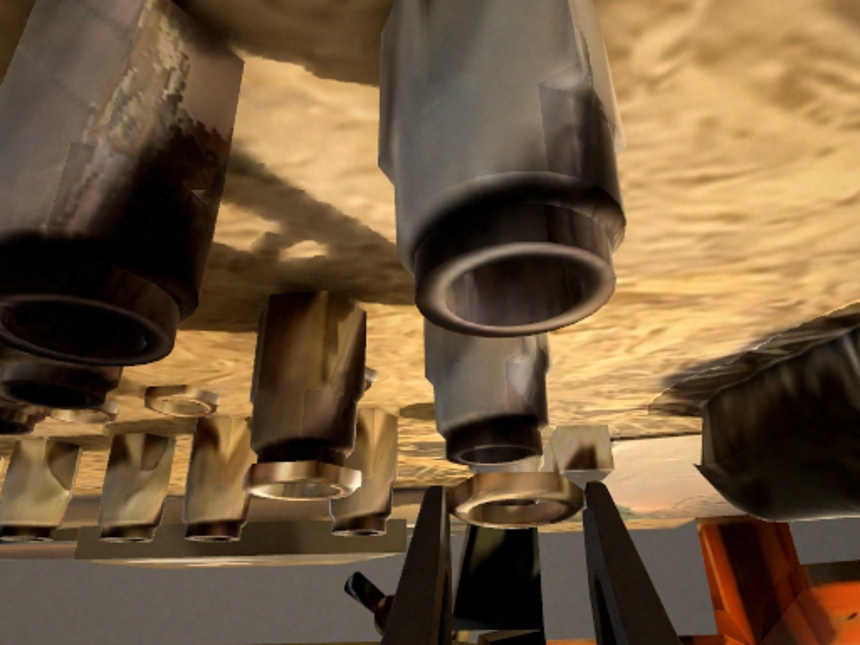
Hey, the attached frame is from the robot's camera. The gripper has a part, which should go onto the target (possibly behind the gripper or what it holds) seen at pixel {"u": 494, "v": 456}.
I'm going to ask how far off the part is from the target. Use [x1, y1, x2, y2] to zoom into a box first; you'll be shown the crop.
[400, 360, 630, 590]
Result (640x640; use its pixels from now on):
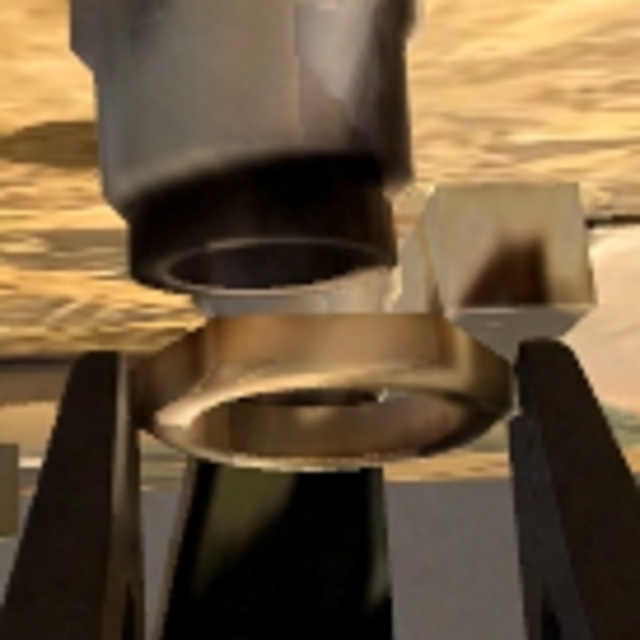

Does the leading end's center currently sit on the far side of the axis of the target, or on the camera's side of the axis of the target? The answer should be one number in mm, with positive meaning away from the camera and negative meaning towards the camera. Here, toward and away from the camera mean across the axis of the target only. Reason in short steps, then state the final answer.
Leading end at (317, 371), target at (262, 269)
Gap along the axis ≈ 8.8 mm
Pushed straight on, it lands at (308, 252)
Its miss has a component of 14.0 px towards the camera
Scale that way ≈ 3.01 px/mm
Offset = 14.0 / 3.01 = 4.7 mm
Final answer: -4.7

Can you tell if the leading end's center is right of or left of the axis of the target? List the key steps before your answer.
Leading end at (317, 371), target at (262, 269)
Gap along the axis ≈ 8.8 mm
Pushed straight on, it lands at (308, 252)
Its miss has a component of 46.9 px right
Scale that way ≈ 13.0 px/mm
Offset = 46.9 / 13.0 = 3.6 mm
Final answer: Right

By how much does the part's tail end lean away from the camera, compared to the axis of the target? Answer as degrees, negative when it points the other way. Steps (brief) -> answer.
If it were straight, the part would be seen about 81° from end-on
It's seen about 73° from end-on
Its tail end leans 81 - 73 = 8° towards the camera, so its leading end points away from the camera
Final answer: -8

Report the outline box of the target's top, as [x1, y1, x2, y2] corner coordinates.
[128, 235, 398, 298]

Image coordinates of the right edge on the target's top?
(399, 262)

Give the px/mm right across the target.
12.8

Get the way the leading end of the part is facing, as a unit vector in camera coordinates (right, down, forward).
[0.01, -0.84, 0.55]
